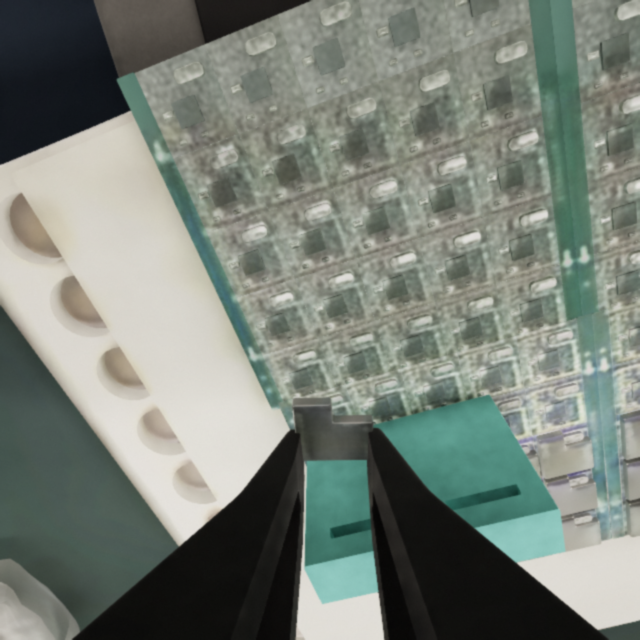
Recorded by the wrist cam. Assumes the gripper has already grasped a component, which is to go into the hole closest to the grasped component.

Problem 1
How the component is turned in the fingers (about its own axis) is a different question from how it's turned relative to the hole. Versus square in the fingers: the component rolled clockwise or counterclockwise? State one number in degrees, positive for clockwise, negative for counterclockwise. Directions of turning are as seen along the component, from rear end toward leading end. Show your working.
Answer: Across its leading end, its midline runs from (298, 457) to (372, 456)
Square in the fingers, that would run from (298, 458) to (372, 456)
So it's rolled about 0°
Final answer: 0
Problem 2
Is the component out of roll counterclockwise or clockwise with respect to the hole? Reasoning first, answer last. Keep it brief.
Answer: Across its leading end, its midline runs from (298, 457) to (372, 456)
Matched to the hole, that would run from (298, 459) to (371, 454)
So it's rolled about 4° clockwise
Final answer: clockwise
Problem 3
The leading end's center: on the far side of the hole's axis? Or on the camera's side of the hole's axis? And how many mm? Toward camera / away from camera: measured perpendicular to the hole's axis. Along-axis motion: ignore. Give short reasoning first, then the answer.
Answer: Leading end at (335, 457), hole at (363, 525)
Gap along the axis ≈ 27.6 mm
Pushed straight in, it lands at (364, 530)
Its miss has a component of 5.1 px towards the camera
Scale that way ≈ 2.99 px/mm
Offset = 5.1 / 2.99 = 1.7 mm
Final answer: camera's side, 1.7 mm
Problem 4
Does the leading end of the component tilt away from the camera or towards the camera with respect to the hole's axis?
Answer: away
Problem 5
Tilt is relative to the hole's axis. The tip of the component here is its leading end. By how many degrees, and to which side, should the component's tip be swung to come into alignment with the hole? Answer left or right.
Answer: 12 degrees, right
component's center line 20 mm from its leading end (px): (332, 401)
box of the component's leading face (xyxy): [298, 452, 372, 461]
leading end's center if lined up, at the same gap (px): (334, 452)
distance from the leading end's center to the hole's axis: 1.7 mm
